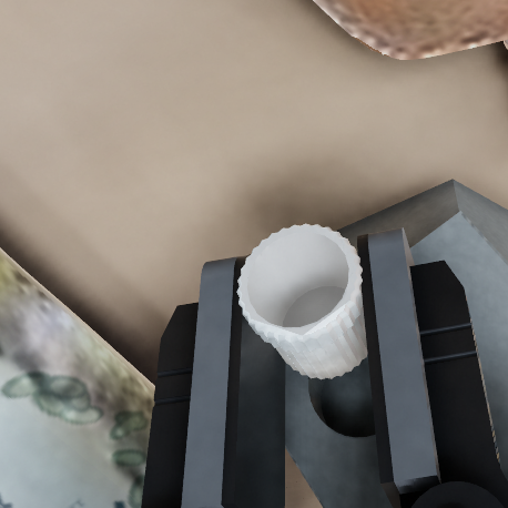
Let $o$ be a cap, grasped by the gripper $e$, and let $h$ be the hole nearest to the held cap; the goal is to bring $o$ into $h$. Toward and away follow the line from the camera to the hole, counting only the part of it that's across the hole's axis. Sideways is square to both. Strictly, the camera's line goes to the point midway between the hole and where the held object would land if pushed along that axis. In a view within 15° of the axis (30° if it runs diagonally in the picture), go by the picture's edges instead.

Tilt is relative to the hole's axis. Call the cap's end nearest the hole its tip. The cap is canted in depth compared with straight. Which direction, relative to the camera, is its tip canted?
Toward the camera
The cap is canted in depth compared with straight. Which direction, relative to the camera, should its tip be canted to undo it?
Away from the camera
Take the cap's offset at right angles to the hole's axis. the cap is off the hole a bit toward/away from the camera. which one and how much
away, 4.6 mm
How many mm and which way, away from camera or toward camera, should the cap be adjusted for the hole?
4.6 mm toward the camera.
